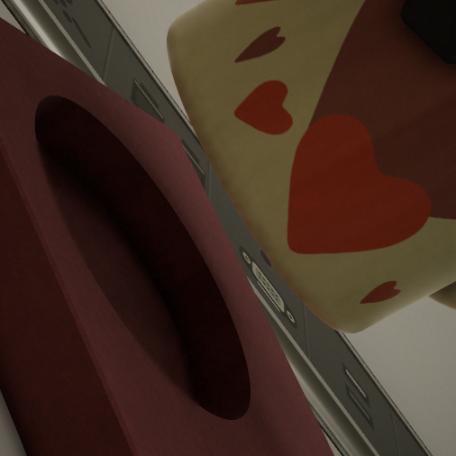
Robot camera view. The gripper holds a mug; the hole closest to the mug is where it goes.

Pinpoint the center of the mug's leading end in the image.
(257, 179)
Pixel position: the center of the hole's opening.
(147, 254)
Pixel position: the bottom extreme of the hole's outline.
(245, 413)
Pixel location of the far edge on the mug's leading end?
(283, 164)
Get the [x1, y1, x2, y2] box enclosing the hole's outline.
[35, 96, 250, 419]
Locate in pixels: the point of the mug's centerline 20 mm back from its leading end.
(335, 134)
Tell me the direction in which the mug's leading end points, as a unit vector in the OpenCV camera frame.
[-0.84, 0.49, 0.23]
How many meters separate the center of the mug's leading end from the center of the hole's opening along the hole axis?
0.0268 m
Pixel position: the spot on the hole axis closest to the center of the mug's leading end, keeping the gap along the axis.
(249, 190)
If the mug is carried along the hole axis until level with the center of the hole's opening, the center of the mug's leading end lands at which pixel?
(158, 241)
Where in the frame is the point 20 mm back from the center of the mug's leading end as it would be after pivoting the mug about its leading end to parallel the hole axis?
(334, 132)
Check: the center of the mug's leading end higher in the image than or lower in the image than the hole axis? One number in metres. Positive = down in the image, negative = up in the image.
-0.0011
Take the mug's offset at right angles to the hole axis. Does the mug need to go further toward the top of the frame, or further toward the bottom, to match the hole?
Further toward the bottom
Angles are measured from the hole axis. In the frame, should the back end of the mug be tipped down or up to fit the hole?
up
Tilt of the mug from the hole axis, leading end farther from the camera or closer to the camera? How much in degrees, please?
1° closer
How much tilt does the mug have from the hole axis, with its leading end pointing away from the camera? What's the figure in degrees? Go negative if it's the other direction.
-1
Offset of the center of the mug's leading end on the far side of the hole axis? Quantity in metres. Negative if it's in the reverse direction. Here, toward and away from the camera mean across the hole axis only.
0.0138
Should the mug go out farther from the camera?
No
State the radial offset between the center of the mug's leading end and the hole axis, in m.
0.0138
